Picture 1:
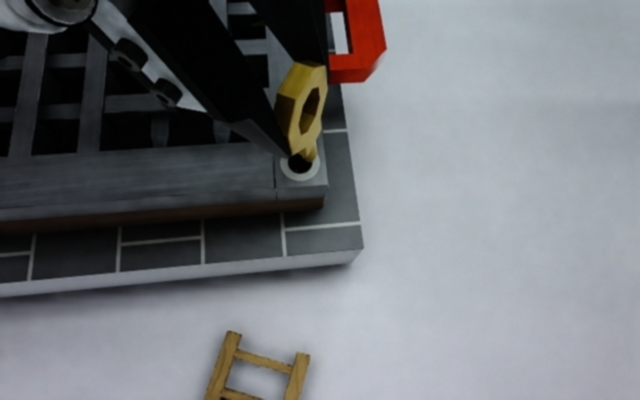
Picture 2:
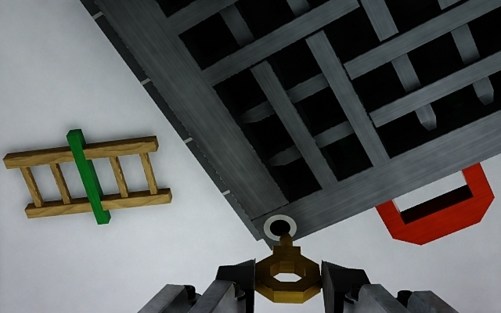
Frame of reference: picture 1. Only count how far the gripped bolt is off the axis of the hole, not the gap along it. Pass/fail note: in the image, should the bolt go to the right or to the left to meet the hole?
To the left
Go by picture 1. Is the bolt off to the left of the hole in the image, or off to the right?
It's off to the right.
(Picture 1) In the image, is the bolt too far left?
No
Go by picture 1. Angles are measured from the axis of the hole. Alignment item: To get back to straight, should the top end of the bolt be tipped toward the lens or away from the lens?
The top end should be tipped 2° toward the lens.
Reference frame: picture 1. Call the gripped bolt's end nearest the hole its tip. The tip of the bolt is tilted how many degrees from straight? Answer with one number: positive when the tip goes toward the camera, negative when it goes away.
+2°
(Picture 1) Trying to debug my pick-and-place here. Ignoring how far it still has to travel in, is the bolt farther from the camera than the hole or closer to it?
Farther
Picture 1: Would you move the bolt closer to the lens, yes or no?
Yes
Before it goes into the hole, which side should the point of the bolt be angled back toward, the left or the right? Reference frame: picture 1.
It should be angled back toward the left.
